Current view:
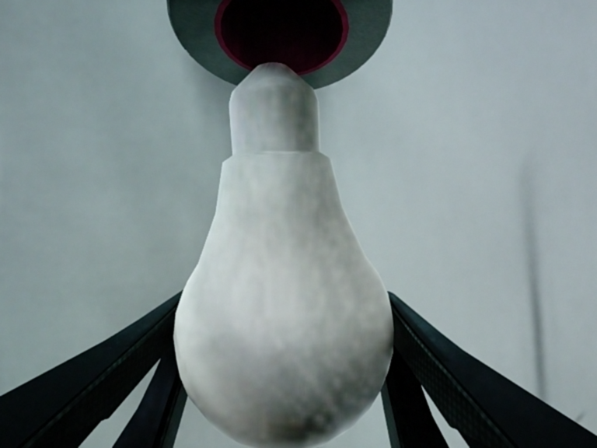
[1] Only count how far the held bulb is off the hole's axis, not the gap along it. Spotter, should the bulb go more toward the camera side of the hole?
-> No

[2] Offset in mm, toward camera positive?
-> 1.8 mm

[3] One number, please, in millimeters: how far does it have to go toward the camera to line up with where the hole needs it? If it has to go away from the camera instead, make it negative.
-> -1.8 mm

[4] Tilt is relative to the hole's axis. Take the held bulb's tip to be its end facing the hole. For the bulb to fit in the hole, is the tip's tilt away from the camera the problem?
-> No

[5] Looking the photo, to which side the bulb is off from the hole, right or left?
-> Left

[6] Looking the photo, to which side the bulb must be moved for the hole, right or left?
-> Right
